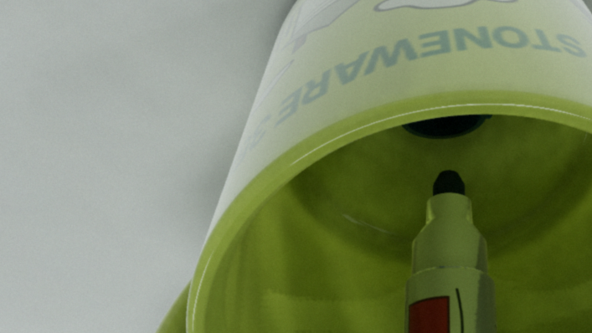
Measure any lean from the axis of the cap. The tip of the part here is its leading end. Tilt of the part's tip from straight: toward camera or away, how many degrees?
Away, 3.6°
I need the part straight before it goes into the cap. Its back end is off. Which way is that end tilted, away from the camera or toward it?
Toward the camera.
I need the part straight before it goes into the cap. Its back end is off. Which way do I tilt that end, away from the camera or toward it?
Away from the camera.
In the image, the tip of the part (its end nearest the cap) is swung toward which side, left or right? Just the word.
right
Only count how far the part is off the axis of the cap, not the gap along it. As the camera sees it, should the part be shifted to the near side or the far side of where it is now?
the near side
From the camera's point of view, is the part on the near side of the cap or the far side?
The far side.
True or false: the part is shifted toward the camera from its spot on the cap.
False
